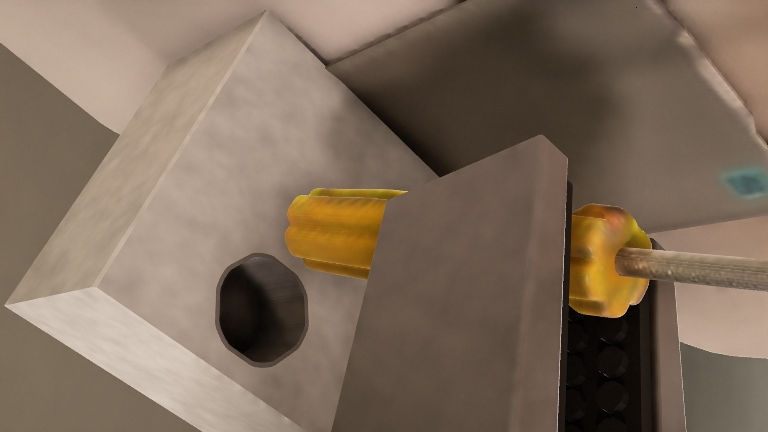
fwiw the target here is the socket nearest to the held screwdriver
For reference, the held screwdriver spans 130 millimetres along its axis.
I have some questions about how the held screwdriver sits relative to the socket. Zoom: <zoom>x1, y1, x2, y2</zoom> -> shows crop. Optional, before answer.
<zoom>0, 2, 430, 432</zoom>
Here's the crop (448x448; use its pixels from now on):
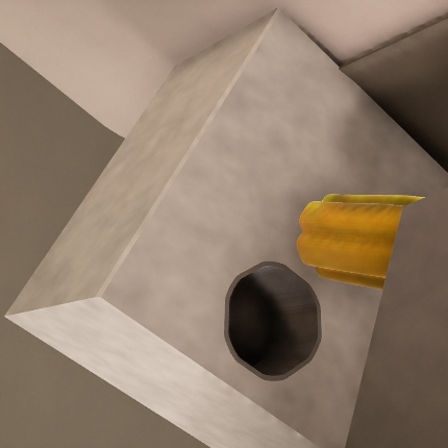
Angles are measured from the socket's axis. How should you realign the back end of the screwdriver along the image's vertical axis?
Tilt it up
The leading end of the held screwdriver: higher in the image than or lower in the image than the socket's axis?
higher
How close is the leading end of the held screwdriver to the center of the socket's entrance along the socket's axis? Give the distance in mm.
19.3 mm
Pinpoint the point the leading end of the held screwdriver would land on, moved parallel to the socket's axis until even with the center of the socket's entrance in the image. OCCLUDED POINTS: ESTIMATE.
[254, 251]
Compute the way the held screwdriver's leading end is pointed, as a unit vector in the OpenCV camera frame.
[-0.61, -0.04, 0.79]
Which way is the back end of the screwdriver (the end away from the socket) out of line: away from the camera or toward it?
Toward it
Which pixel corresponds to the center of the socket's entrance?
[275, 318]
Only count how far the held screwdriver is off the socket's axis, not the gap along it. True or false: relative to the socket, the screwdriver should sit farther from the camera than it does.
True
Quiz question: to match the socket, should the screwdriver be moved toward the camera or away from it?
Away from it
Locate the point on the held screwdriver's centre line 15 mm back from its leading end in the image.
[387, 240]
